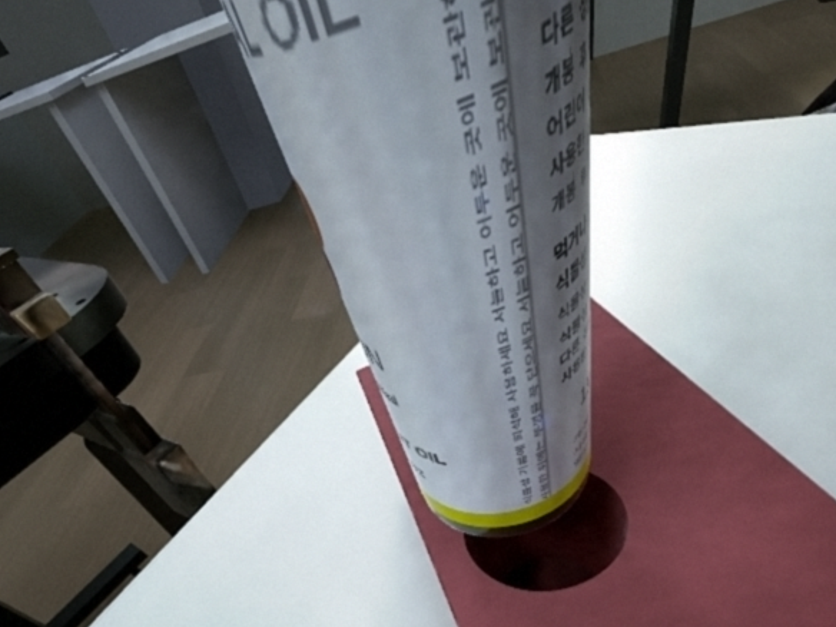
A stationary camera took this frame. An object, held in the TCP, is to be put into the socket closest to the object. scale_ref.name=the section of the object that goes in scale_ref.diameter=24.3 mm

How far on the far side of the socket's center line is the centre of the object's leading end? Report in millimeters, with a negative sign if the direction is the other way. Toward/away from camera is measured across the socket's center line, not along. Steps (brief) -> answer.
Leading end at (503, 475), socket at (542, 522)
Gap along the axis ≈ 12.0 mm
Pushed straight in, it lands at (511, 525)
Its miss has a component of 1.1 px away from the camera
Scale that way ≈ 4.87 px/mm
Offset = 1.1 / 4.87 = 0.2 mm
Final answer: +0.2
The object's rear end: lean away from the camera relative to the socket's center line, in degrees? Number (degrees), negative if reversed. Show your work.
Leading end at (503, 475)
30 mm back along its center line: (466, 274)
If it were straight, that would be at (469, 273)
The difference has a component of 0.8 px towards the camera
At about 4.93 px/mm, that's 0.8 / 4.93 = 0.2 mm
Its rear end leans asin(0.2 / 30) = 0° that way
Final answer: 0
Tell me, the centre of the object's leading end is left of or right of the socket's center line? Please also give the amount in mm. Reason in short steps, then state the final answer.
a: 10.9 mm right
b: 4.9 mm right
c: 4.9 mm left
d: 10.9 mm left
Leading end at (503, 475), socket at (542, 522)
Gap along the axis ≈ 12.0 mm
Pushed straight in, it lands at (511, 525)
Its miss has a component of 30.7 px left
Scale that way ≈ 6.28 px/mm
Offset = 30.7 / 6.28 = 4.9 mm
Final answer: c
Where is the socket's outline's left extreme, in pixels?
(463, 532)
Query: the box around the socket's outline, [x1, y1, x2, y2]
[464, 464, 628, 591]
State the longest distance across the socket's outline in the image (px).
165 px
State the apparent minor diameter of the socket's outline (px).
126 px
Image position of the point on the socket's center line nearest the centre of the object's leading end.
(537, 471)
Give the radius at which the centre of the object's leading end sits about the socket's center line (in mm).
4.9 mm
